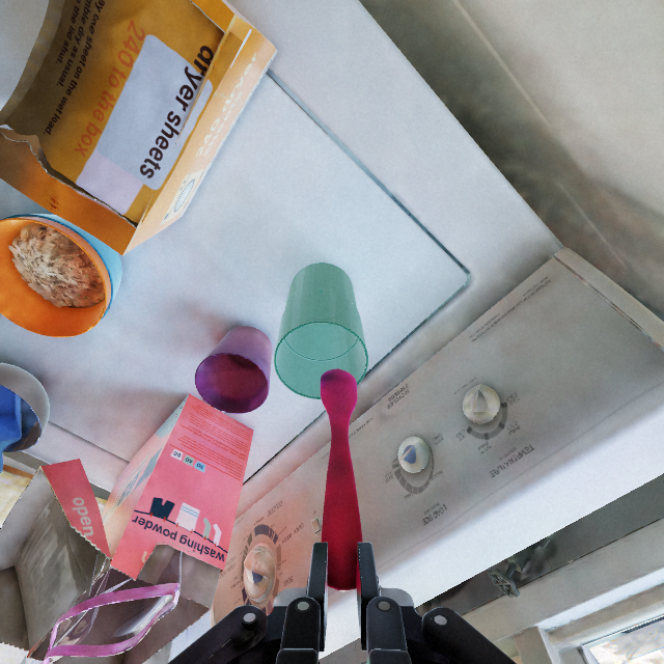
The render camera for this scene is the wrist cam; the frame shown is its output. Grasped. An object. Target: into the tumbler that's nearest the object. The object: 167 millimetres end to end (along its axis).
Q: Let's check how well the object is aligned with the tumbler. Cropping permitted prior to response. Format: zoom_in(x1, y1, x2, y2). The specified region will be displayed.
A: zoom_in(220, 280, 450, 510)
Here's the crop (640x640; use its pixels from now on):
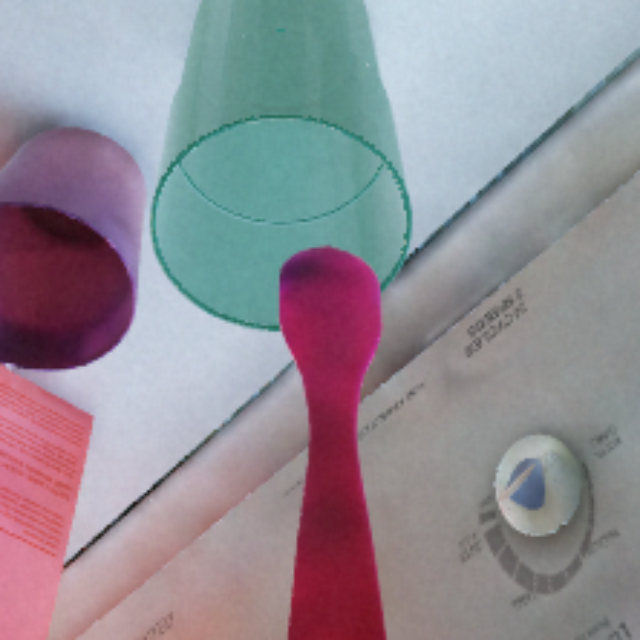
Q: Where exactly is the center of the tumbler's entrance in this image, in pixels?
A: [281, 229]
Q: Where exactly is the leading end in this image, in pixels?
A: [328, 249]
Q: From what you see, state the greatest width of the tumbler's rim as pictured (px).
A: 250 px
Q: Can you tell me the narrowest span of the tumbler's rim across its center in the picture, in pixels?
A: 204 px
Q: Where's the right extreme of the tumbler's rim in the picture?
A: [406, 226]
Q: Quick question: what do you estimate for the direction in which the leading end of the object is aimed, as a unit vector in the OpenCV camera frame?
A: [0.00, -0.48, 0.88]
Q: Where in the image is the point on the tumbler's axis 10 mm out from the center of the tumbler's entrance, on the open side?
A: [281, 249]
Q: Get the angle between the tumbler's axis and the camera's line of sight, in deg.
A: 35 degrees
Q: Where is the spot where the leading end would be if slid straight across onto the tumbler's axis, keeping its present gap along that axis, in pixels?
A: [281, 251]
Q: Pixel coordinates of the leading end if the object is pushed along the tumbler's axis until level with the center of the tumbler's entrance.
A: [327, 227]
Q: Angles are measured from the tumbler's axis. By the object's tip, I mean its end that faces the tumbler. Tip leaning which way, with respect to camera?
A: Away from the camera.
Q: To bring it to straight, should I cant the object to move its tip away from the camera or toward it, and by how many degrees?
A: Tip toward the camera, 2°
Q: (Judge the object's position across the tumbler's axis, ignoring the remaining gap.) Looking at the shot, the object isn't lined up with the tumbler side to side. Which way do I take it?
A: Left
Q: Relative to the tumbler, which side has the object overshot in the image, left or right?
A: Right
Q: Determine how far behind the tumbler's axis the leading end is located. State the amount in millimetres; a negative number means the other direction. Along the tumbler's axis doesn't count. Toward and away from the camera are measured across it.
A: -0.2
